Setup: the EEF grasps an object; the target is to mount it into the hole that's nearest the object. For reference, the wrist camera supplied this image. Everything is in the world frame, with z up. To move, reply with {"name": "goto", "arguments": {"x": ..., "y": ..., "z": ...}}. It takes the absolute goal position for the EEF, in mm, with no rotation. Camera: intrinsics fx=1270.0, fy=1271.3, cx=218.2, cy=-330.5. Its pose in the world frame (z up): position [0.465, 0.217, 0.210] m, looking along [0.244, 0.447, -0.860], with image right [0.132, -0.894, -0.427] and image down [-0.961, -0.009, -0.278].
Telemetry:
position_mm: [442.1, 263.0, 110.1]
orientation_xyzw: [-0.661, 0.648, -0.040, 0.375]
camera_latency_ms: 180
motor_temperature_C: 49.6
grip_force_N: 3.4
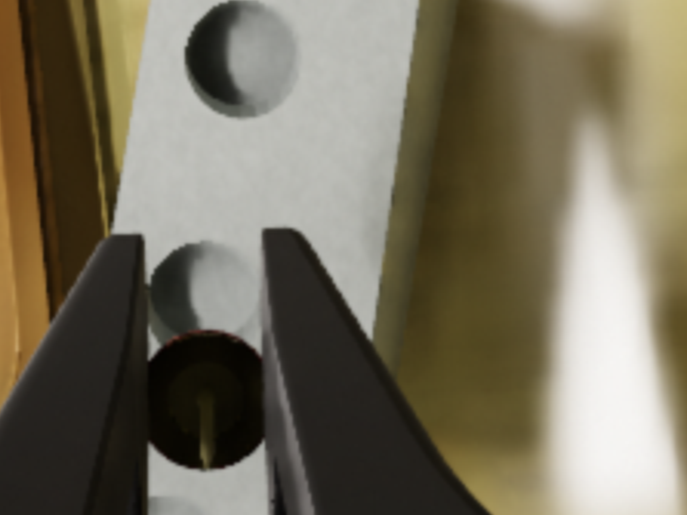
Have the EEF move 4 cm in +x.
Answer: {"name": "goto", "arguments": {"x": 482.1, "y": 263.0, "z": 110.1}}
